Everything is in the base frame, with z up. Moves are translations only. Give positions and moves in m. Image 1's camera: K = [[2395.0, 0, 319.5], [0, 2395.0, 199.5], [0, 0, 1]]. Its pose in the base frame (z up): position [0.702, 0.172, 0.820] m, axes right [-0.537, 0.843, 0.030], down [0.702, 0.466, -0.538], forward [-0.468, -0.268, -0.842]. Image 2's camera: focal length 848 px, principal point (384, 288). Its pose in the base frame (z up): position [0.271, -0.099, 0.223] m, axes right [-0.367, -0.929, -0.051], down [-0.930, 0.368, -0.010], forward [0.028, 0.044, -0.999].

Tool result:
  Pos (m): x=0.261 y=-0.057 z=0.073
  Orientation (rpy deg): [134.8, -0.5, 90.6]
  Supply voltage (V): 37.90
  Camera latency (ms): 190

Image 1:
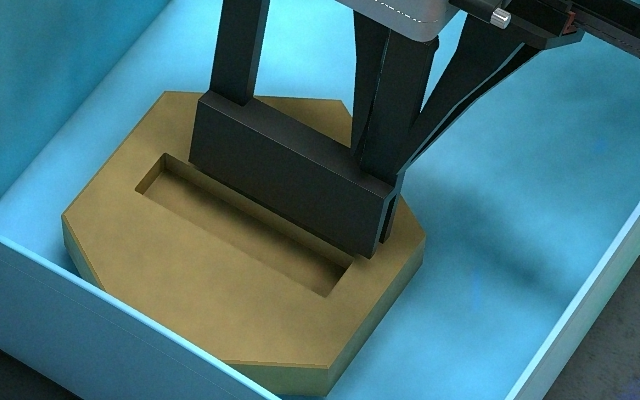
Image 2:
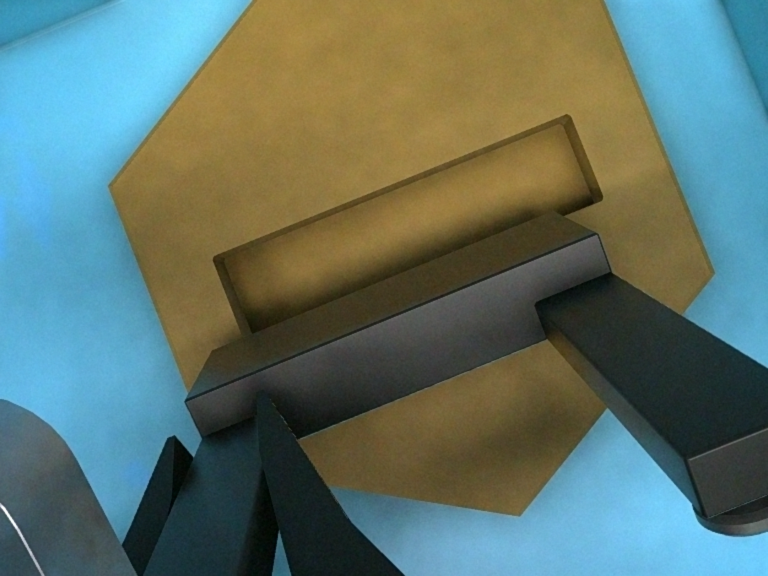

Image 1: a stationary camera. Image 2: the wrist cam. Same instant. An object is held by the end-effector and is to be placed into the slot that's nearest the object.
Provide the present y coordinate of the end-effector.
-0.057 m
